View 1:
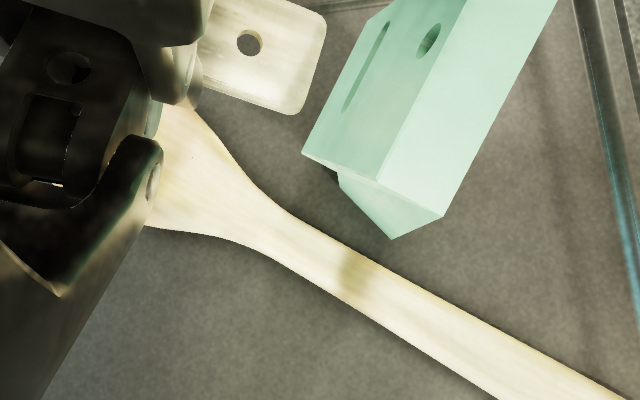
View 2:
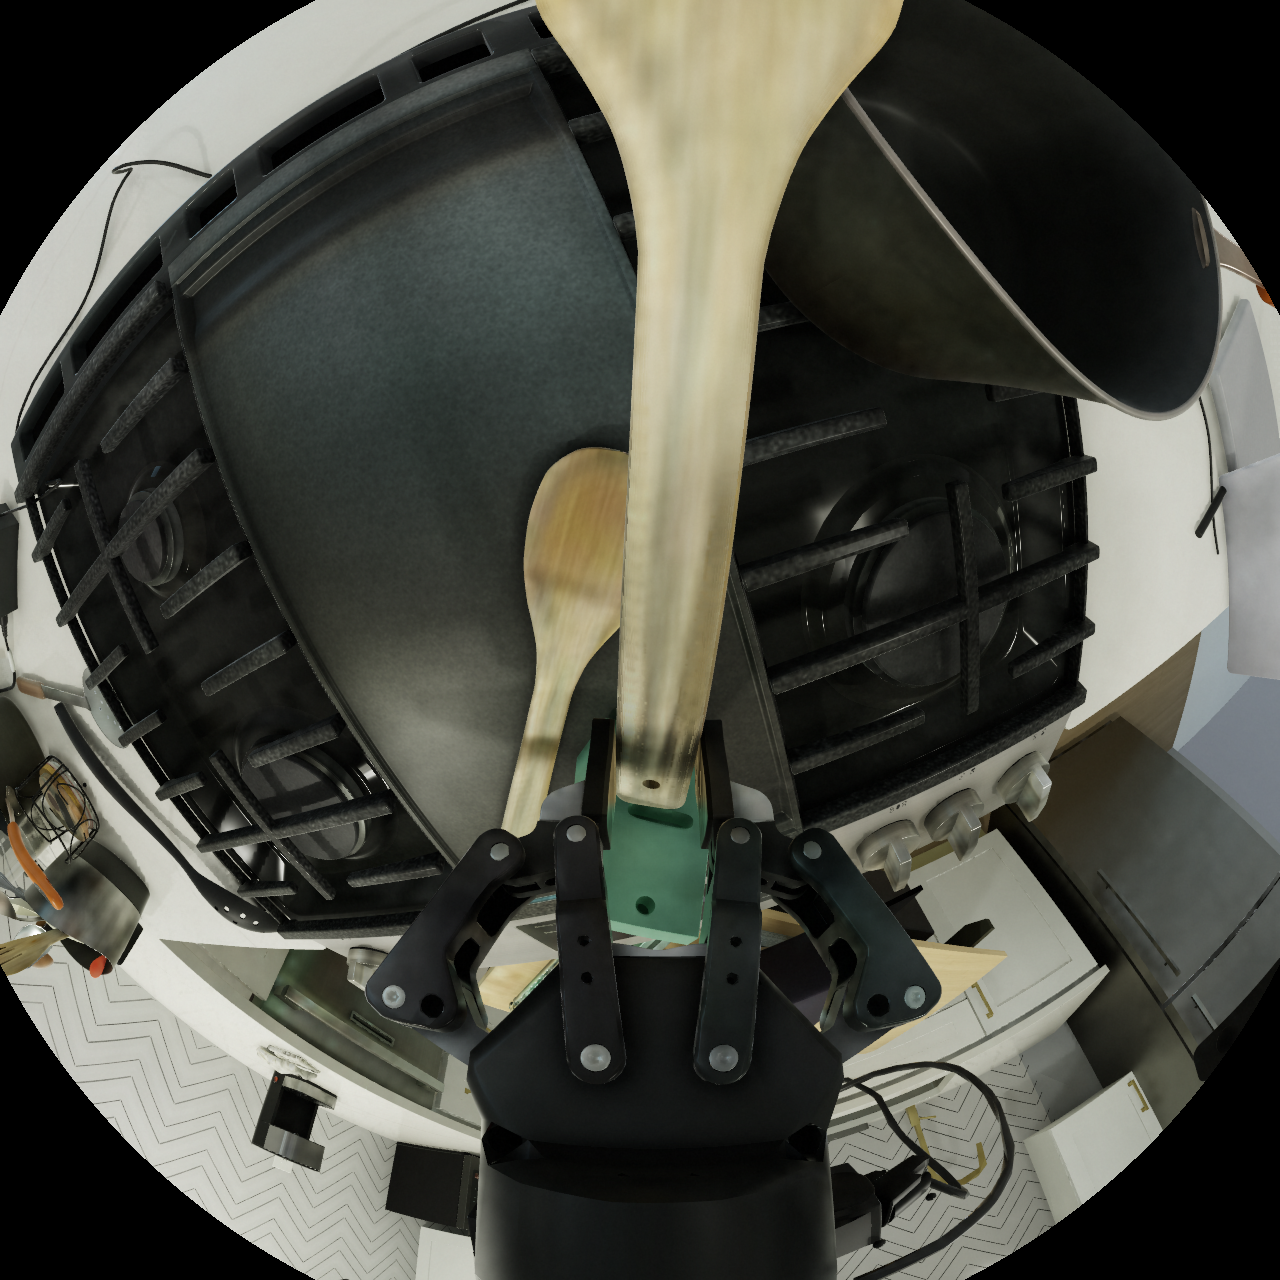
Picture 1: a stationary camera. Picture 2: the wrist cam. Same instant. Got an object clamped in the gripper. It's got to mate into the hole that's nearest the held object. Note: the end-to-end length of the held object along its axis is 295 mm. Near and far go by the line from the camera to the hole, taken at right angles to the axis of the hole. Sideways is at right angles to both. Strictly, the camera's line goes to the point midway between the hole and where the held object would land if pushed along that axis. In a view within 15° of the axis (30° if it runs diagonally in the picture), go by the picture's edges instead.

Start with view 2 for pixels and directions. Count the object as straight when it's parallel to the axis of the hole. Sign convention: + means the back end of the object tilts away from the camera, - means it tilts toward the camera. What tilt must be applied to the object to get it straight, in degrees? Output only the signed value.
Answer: +7.6
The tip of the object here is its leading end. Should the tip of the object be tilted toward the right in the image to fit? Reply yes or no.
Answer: no
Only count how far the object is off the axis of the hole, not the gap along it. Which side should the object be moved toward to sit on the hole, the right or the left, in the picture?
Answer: right
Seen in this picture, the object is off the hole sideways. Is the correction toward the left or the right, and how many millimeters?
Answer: Toward the right, 6.9 mm
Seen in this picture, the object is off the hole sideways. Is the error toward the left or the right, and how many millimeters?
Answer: Toward the left, 6.9 mm
